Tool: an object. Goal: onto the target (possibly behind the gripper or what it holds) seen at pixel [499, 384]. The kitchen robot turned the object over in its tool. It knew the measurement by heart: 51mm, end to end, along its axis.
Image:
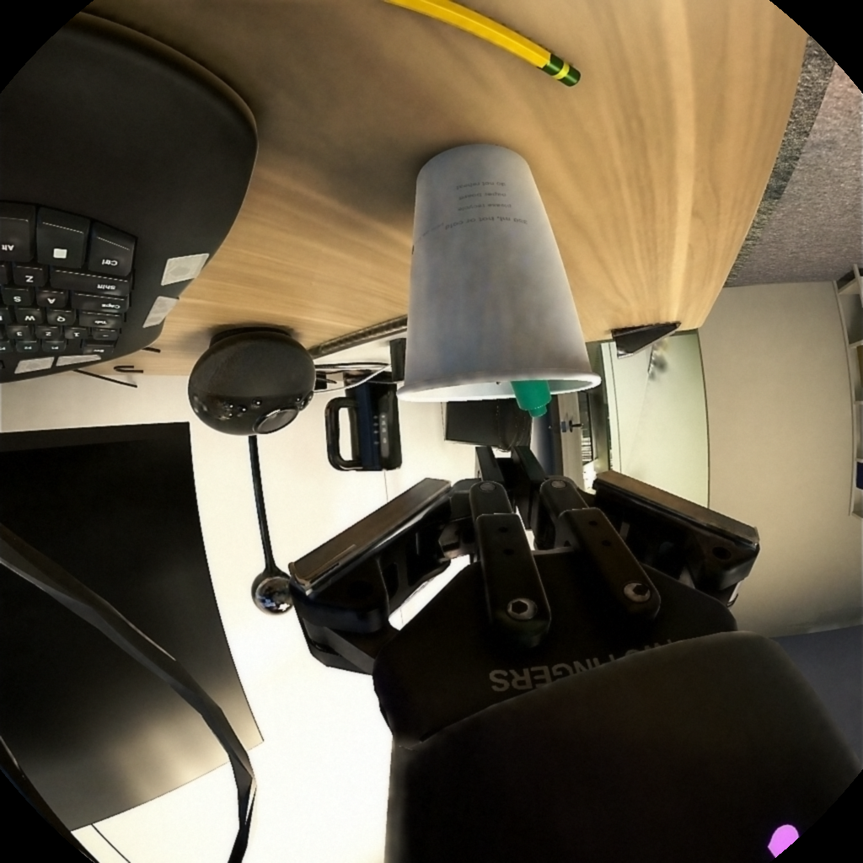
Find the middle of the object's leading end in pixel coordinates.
(500, 458)

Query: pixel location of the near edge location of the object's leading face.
(500, 458)

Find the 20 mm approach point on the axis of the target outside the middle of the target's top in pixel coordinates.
(503, 429)

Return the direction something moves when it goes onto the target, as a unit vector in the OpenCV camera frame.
[-0.08, -1.00, -0.01]

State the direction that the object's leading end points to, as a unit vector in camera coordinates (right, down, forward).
[-0.02, -1.00, 0.04]

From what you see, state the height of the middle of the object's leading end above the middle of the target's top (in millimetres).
32.5

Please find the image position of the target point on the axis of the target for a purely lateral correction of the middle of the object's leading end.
(505, 457)

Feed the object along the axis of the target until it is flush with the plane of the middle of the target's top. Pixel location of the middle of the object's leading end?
(494, 384)

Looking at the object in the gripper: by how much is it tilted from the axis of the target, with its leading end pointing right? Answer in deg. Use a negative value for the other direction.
3

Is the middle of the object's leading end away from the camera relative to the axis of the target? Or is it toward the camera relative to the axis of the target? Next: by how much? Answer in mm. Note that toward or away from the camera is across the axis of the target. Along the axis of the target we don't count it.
Can't tell exactly from this view: somewhere between 5.0 mm toward and 15.0 mm away. I'd look again from closer, or from another side.

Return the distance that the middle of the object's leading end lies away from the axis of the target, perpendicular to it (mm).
2.6
